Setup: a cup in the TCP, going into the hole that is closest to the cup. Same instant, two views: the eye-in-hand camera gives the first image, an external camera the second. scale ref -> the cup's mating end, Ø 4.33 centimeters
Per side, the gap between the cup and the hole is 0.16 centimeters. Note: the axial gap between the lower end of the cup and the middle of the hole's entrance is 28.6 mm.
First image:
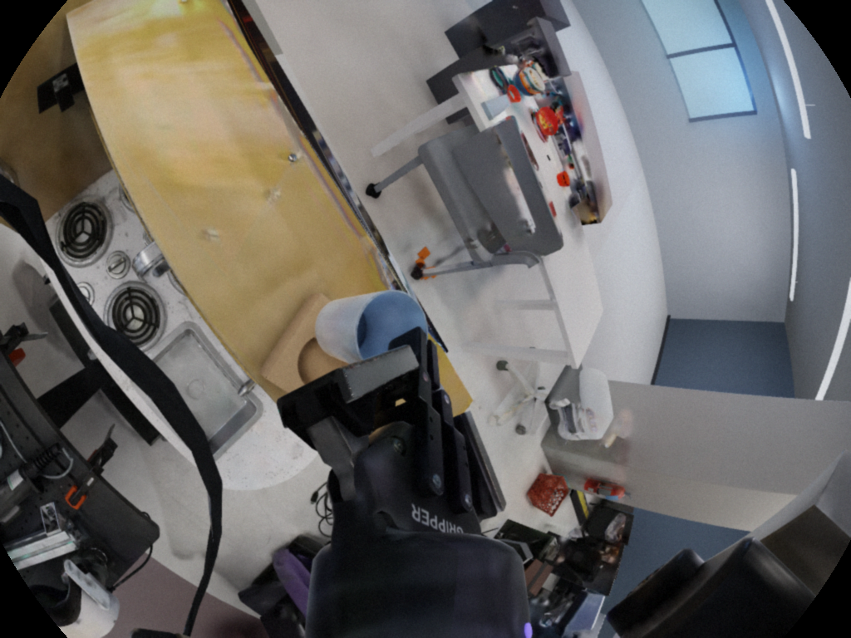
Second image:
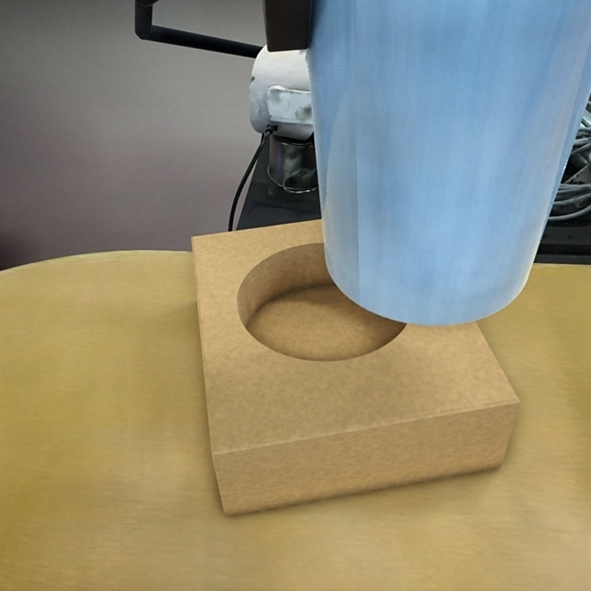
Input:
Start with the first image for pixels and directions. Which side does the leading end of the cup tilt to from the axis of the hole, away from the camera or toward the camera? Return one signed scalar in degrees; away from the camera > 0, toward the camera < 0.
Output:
-1
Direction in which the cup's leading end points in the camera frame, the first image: [-0.65, -0.02, 0.76]
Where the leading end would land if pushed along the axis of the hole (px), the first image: (326, 326)
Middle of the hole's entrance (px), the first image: (325, 363)

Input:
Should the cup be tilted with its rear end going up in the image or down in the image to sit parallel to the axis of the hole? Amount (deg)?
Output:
0 degrees
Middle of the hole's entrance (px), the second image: (324, 295)
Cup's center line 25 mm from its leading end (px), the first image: (358, 330)
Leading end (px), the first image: (341, 328)
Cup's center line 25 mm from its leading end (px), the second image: (436, 152)
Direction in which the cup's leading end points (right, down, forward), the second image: [0.04, 0.74, 0.67]
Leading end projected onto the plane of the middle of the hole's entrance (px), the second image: (413, 351)
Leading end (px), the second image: (424, 258)
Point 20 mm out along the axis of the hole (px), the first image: (335, 367)
